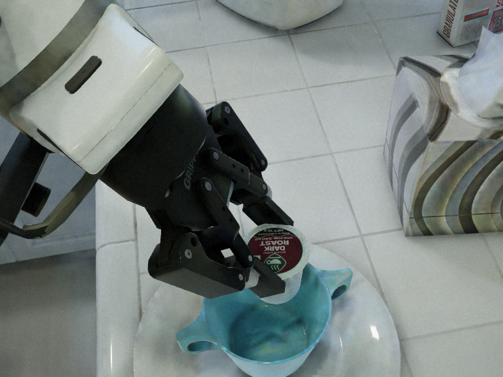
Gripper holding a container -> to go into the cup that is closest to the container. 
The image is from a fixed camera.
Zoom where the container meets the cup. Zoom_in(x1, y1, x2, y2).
zoom_in(150, 117, 410, 377)
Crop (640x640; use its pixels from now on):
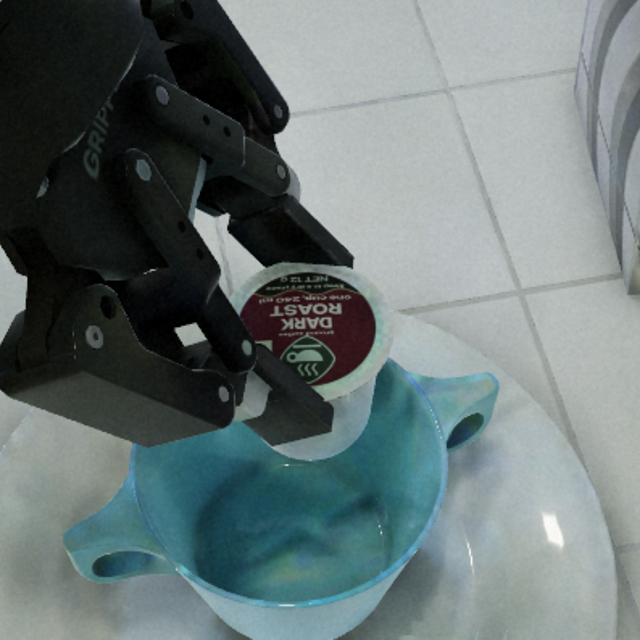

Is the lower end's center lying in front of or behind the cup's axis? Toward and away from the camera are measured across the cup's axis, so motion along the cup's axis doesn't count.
behind

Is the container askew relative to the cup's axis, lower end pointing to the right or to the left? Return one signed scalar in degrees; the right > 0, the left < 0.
1

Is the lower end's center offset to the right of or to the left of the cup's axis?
right

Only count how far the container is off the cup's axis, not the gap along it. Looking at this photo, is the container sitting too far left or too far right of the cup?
It's sitting too far right.

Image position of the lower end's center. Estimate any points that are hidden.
(310, 413)

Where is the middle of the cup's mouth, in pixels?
(287, 456)

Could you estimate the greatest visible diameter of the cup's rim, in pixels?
306

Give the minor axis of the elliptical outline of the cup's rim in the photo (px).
269

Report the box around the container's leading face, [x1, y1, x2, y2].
[253, 366, 366, 462]

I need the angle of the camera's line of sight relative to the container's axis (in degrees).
32

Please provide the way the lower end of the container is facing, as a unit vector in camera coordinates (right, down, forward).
[0.06, 0.66, 0.75]

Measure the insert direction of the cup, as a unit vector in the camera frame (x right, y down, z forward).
[0.05, 0.65, 0.76]

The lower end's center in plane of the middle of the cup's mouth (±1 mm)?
yes

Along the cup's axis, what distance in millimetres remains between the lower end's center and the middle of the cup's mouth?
0.8 mm

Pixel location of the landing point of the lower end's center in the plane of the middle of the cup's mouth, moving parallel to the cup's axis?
(310, 414)
